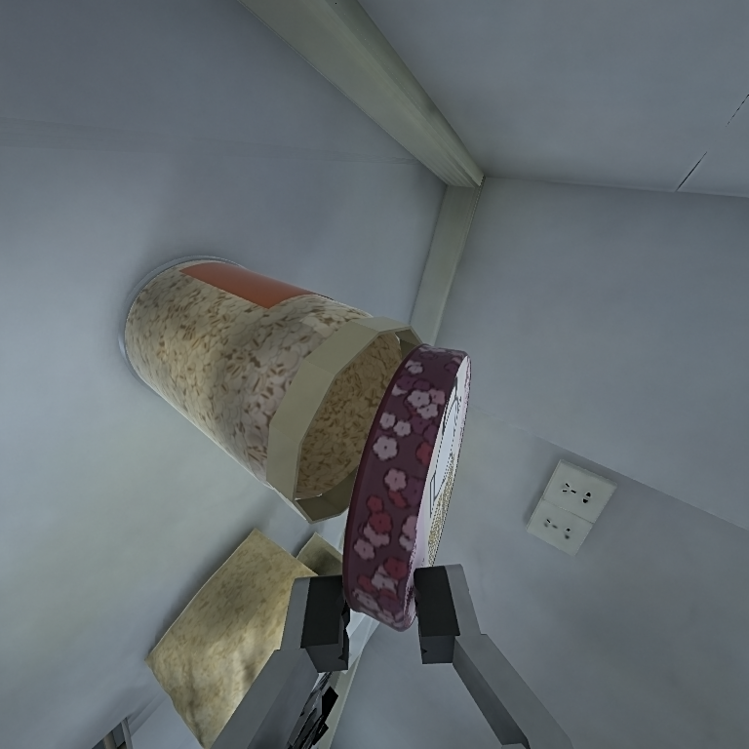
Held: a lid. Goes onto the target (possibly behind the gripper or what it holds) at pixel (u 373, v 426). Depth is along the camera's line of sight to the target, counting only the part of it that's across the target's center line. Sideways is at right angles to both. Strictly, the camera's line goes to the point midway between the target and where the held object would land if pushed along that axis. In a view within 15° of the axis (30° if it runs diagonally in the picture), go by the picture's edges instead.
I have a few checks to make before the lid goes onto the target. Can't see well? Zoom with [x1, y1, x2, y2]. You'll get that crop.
[170, 200, 620, 650]
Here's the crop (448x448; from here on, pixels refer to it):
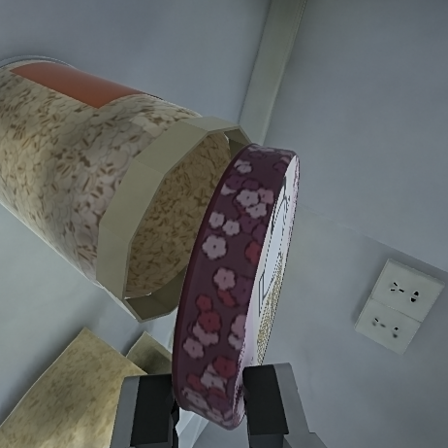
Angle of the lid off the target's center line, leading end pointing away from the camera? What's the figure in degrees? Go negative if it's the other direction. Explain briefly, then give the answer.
If it were straight, the lid would be seen about 75° from end-on
It's seen about 77° from end-on
Its back end leans 77 - 75 = 2° further from the camera, so its leading end points nearer to the camera
=> -2
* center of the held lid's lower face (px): [231, 264]
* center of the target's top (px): [202, 225]
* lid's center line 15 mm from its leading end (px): [266, 274]
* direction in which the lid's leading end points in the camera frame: [-0.91, -0.18, 0.38]
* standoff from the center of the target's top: 19.8 mm
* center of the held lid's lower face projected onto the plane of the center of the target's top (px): [194, 241]
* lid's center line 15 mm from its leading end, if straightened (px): [263, 283]
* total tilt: 14 degrees
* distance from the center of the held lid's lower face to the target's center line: 8.3 mm
